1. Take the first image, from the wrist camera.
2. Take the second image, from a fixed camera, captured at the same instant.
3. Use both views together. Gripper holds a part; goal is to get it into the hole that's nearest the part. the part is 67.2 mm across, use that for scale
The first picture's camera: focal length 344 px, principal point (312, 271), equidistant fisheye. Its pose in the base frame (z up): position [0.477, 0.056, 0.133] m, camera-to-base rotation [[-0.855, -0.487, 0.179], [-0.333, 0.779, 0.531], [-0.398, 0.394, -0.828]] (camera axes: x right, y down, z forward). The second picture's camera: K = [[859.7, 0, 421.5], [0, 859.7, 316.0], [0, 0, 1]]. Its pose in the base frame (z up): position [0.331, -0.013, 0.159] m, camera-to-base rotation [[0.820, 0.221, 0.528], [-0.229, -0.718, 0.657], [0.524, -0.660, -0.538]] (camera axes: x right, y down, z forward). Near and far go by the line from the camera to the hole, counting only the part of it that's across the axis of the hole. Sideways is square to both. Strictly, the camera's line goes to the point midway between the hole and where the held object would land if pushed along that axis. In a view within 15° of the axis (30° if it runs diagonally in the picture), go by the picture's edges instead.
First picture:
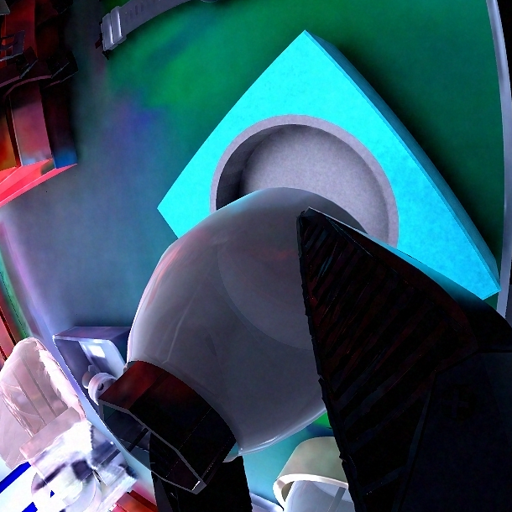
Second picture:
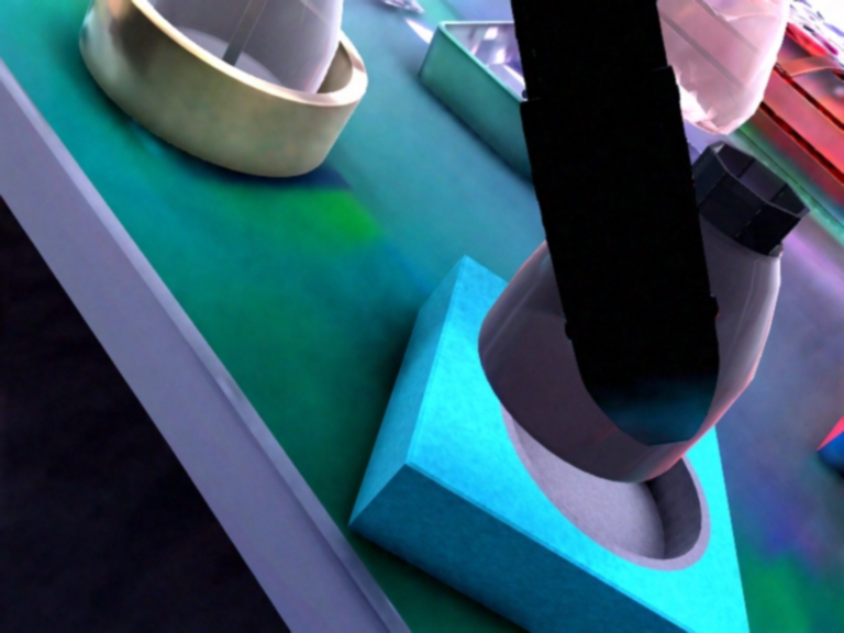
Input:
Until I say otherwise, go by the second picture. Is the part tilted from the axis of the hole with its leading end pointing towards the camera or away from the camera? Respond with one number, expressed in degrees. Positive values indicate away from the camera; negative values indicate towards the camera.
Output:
2
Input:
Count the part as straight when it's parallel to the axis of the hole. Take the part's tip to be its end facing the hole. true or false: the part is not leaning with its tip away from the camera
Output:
false
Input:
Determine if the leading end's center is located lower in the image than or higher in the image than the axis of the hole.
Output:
higher
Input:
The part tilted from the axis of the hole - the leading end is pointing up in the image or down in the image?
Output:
down
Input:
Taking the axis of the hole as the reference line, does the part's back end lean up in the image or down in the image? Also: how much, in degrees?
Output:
3° up
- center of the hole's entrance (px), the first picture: (292, 222)
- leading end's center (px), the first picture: (294, 276)
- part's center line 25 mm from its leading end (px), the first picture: (262, 313)
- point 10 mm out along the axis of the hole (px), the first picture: (278, 230)
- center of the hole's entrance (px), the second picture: (607, 451)
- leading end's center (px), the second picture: (574, 390)
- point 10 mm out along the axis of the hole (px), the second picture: (630, 430)
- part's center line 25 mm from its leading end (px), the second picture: (625, 332)
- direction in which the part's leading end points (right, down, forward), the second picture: [-0.46, 0.69, 0.55]
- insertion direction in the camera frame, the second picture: [-0.52, 0.66, 0.54]
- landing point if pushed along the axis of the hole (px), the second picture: (564, 400)
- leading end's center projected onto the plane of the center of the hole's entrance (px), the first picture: (300, 271)
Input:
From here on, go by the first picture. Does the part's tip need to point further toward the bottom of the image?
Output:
Yes
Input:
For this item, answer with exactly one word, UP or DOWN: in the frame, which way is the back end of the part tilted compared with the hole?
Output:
DOWN
